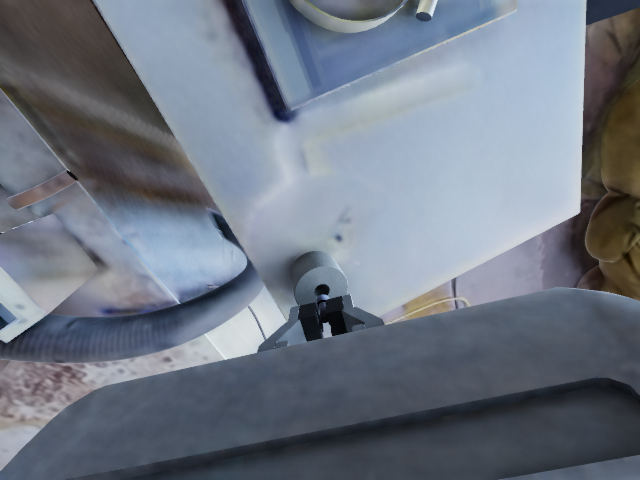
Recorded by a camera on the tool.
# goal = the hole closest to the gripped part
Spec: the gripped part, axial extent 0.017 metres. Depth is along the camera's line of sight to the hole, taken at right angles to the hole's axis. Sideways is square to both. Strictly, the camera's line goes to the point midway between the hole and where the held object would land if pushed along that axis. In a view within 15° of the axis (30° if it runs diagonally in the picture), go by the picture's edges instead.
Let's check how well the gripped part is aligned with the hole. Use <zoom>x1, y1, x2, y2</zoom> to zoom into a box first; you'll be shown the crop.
<zoom>280, 250, 380, 350</zoom>
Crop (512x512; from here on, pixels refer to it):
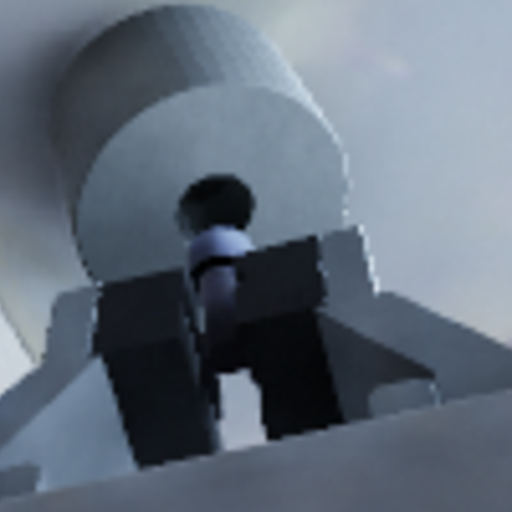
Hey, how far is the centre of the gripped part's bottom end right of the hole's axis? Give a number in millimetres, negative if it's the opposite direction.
-2
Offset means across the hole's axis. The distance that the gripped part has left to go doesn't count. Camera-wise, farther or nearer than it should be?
Farther
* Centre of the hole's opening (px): (215,210)
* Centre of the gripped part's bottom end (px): (219,254)
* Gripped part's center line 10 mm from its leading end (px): (224,313)
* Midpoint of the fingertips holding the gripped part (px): (226,307)
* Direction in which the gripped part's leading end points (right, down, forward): [-0.04, -0.45, 0.89]
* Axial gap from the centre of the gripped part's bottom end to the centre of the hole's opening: 5 mm
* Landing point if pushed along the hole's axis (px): (210,233)
